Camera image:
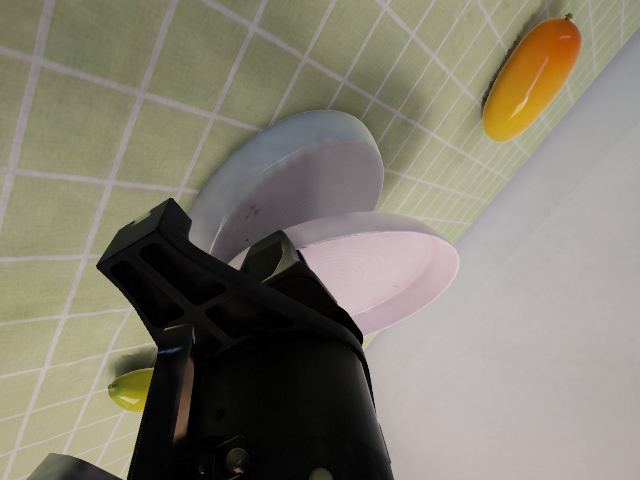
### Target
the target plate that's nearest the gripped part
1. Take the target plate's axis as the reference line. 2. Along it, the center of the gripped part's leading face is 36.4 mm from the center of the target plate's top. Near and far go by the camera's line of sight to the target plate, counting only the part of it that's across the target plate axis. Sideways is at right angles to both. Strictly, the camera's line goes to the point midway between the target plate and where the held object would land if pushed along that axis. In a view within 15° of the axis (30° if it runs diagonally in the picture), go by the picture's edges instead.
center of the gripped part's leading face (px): x=326, y=280
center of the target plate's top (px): x=305, y=235
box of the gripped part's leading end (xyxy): [211, 209, 434, 326]
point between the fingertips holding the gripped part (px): x=272, y=249
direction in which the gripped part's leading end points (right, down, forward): [-0.24, -0.82, 0.52]
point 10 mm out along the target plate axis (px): x=313, y=243
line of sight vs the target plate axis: 60 deg
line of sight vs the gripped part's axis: 64 deg
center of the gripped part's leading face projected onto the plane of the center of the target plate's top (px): x=298, y=248
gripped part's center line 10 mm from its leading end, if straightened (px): x=335, y=289

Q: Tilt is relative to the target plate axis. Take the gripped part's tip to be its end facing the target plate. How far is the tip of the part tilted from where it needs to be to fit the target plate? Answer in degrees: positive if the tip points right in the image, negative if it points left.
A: +24°

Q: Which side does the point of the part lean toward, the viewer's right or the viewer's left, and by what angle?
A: The viewer's right, 24°

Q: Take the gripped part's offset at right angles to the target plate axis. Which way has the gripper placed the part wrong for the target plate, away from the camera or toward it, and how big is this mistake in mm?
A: Away from the camera, 7 mm.

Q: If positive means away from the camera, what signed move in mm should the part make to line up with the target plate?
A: -7 mm
